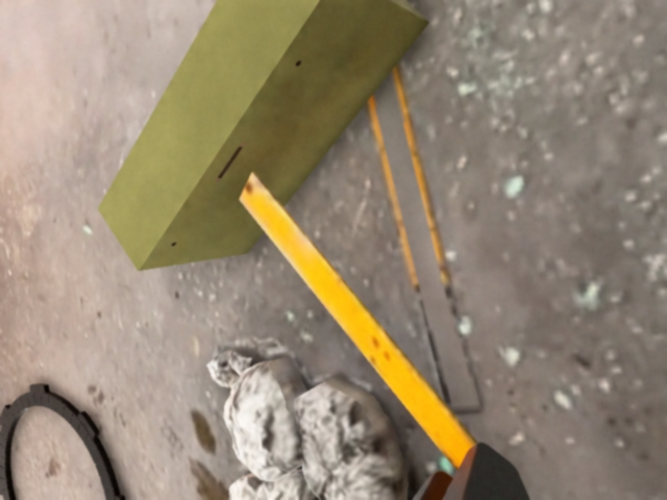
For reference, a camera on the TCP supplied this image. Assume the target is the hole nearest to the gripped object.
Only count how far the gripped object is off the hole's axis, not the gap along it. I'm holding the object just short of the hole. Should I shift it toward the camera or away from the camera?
I should shift it toward the camera.

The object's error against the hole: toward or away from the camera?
Away

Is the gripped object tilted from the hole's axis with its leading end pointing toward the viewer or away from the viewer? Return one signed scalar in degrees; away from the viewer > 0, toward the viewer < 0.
-1.4

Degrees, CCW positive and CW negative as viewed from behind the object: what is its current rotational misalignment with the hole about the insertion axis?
14.3°

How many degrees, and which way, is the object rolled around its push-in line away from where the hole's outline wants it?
14.3° counterclockwise.
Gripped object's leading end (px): x=246, y=185
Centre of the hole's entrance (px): x=230, y=162
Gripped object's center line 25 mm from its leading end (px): x=299, y=249
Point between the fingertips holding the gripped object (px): x=472, y=474
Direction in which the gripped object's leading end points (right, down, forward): [-0.62, -0.73, 0.28]
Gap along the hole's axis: 8.2 mm
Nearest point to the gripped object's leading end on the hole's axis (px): x=245, y=183
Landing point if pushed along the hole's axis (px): x=230, y=164
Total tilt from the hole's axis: 2.2°
